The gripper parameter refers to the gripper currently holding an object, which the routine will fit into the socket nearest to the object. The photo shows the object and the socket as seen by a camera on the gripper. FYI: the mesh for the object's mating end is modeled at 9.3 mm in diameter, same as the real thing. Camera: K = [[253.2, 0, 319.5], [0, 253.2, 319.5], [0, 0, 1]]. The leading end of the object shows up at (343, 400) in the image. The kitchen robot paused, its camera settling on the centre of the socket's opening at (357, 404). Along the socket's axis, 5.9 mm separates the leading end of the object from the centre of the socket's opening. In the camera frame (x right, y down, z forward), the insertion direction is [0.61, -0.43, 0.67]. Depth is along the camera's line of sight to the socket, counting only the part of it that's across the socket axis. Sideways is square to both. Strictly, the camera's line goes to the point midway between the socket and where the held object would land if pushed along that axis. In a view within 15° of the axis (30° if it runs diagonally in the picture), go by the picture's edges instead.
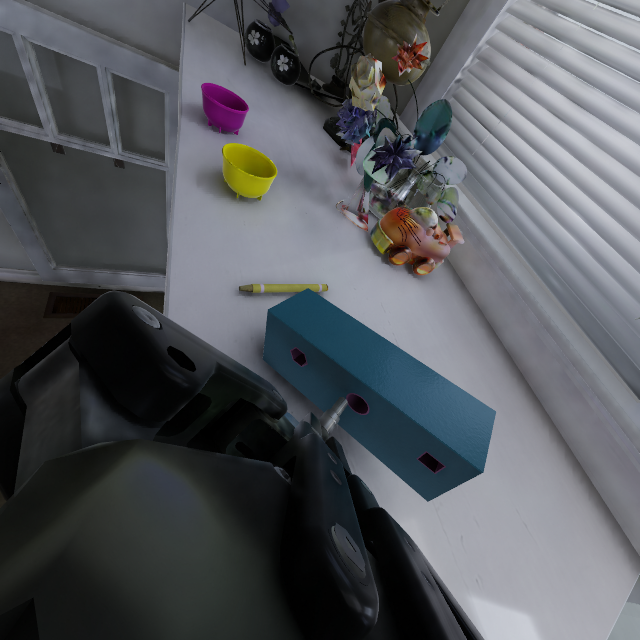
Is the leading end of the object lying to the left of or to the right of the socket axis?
left
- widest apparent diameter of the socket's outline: 25 px
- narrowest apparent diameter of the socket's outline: 14 px
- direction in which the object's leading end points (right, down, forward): [0.59, -0.51, 0.63]
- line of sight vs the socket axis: 54 deg
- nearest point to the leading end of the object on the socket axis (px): (352, 410)
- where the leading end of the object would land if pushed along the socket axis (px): (349, 394)
